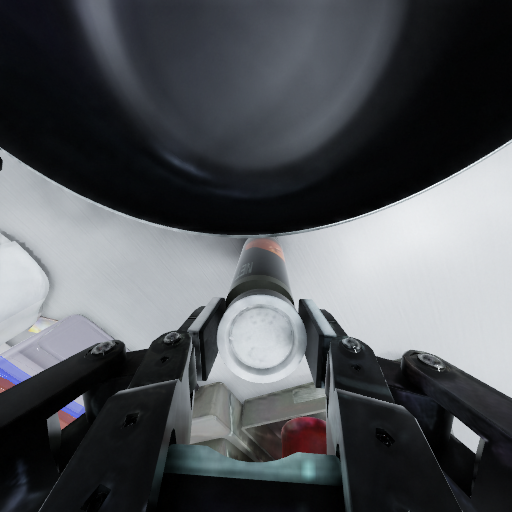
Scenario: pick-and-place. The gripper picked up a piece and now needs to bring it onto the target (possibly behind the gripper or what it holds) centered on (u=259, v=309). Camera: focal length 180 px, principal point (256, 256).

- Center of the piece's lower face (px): (261, 327)
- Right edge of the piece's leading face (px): (300, 330)
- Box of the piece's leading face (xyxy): [222, 288, 300, 364]
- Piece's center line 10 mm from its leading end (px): (261, 336)
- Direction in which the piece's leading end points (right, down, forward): [0.04, -0.05, 1.00]
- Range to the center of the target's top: 10.9 cm
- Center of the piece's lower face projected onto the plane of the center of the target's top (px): (262, 310)
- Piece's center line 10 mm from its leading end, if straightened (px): (260, 343)

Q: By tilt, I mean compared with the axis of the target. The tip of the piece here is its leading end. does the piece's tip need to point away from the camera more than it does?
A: no

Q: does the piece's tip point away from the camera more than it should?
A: yes
